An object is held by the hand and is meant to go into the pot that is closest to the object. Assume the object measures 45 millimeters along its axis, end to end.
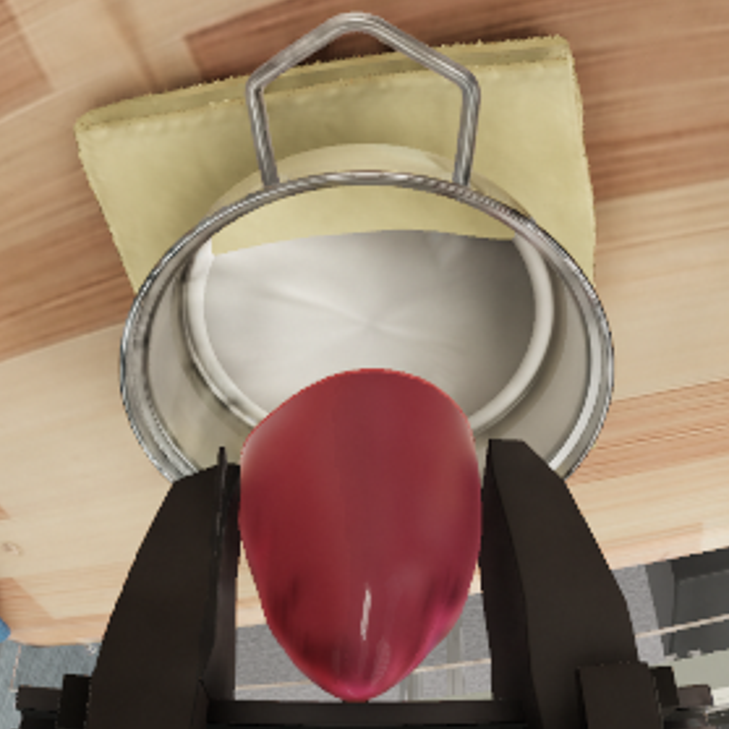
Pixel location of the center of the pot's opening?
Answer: (363, 406)

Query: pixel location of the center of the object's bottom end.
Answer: (361, 454)

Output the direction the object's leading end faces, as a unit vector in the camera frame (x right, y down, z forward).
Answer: [0.01, -0.80, 0.60]

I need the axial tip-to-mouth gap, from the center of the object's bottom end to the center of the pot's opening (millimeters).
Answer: 21 mm

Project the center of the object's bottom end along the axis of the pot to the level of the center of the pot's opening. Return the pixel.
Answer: (364, 377)

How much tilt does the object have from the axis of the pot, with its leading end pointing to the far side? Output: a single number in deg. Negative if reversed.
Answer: -7

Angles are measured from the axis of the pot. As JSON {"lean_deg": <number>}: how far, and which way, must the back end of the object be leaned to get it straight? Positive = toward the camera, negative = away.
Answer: {"lean_deg": 7}

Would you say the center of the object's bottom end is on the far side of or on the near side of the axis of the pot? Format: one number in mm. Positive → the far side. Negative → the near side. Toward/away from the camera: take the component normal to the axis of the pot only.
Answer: -8

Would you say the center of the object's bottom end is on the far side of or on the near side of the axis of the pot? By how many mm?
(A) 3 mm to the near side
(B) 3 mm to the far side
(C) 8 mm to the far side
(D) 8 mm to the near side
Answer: D

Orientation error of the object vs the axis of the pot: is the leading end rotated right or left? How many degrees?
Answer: Left, 3°

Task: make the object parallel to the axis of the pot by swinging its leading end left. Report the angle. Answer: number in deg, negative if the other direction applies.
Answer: -3

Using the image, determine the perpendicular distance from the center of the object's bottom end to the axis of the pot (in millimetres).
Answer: 8 mm
